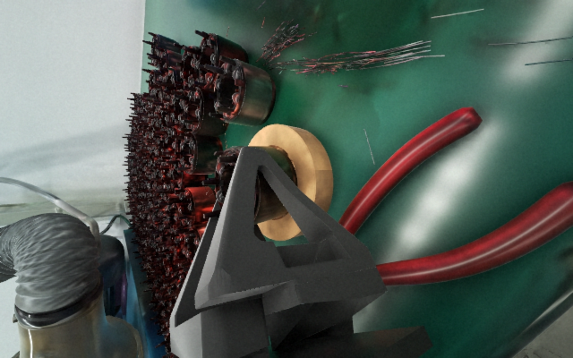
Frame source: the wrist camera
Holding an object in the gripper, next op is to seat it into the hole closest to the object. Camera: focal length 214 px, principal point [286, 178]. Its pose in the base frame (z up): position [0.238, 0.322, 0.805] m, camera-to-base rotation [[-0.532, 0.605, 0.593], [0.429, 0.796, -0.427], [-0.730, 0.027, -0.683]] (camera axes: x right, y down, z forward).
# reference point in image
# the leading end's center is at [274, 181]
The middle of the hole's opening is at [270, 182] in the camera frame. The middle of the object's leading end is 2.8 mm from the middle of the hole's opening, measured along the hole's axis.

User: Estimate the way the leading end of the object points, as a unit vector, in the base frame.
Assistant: [-0.05, -0.05, -1.00]

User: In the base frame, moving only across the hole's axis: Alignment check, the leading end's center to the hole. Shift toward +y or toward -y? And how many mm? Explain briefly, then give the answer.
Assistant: Move toward the bottom of the picture ≈ 0.5 mm, along [0.57, 0.82, 0.00]
Move further from the camera ≈ 7.5 mm, along [0.82, -0.57, 0.00]
y: 0.5 × 0.82 + 7.5 × -0.57 = -3.9 mm
=> 3.9 mm -y

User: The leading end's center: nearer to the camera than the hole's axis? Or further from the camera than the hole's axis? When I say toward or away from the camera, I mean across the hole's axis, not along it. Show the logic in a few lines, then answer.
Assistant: Leading end at [274, 181], hole at [270, 182]
Gap along the axis ≈ 2.8 mm
Pushed straight in, it lands at [277, 181]
Its miss has a component of 6.6 px nearer to the camera
Scale that way ≈ 0.89 px/mm
Offset = 6.6 / 0.89 = 7.4 mm
=> nearer

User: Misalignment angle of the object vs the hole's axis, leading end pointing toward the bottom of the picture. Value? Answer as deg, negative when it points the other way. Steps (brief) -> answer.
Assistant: Leading end at [274, 181]
30 mm back along its center line: [235, 187]
If it were straight, that would be at [235, 183]
The difference has a component of 3.4 px toward the bottom of the picture
At about 1.65 px/mm, that's 3.4 / 1.65 = 2.1 mm
Its tail end leans asin(2.1 / 30) = 4° that way, so its leading end points toward the top of the picture
=> -4

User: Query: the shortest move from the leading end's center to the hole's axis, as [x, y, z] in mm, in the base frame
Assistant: [6.4, -3.9, 0.0]
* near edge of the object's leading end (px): [297, 180]
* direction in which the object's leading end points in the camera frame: [0.73, -0.10, 0.68]
